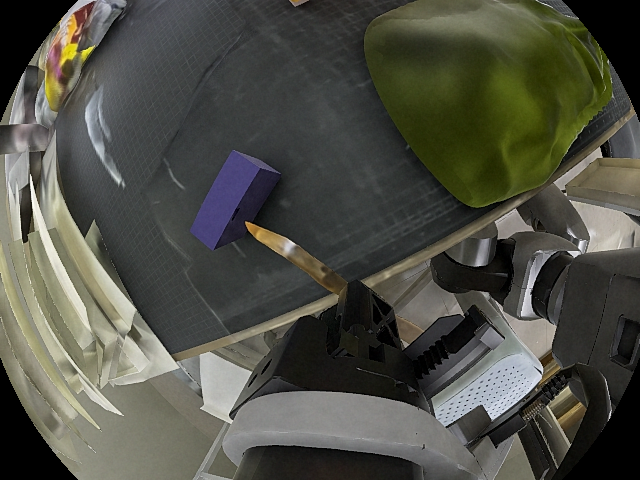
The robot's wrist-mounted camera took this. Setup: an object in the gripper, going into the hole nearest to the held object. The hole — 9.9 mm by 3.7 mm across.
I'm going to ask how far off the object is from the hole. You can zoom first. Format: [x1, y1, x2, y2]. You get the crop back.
[190, 180, 290, 280]
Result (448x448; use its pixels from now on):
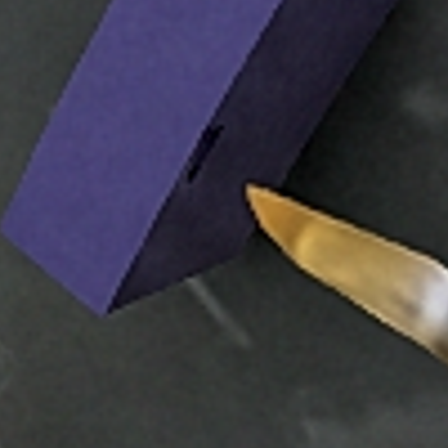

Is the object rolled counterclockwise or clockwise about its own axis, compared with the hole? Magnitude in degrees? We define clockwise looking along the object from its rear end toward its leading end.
Can't tell exactly from this view: somewhere between 7° clockwise and 31° counterclockwise. A closer look or another angle would help.
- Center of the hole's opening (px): (203, 154)
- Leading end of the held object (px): (245, 188)
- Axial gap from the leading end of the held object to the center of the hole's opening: 8.9 mm
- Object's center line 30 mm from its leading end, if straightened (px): (414, 313)
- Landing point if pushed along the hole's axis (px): (198, 153)
